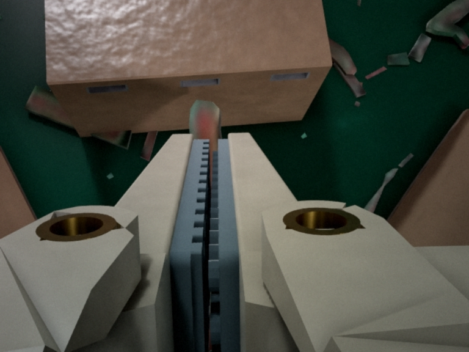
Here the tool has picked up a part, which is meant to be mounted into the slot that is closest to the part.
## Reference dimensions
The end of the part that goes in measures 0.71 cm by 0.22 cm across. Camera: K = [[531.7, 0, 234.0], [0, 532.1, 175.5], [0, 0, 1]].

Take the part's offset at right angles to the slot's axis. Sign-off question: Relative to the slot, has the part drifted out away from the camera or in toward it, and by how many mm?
In toward the camera, 2.7 mm
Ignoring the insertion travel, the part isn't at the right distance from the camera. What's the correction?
Move it farther from the camera.
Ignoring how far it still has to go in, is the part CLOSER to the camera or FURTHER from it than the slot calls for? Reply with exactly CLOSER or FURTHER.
CLOSER
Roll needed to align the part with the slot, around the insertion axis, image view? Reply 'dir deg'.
cw 17
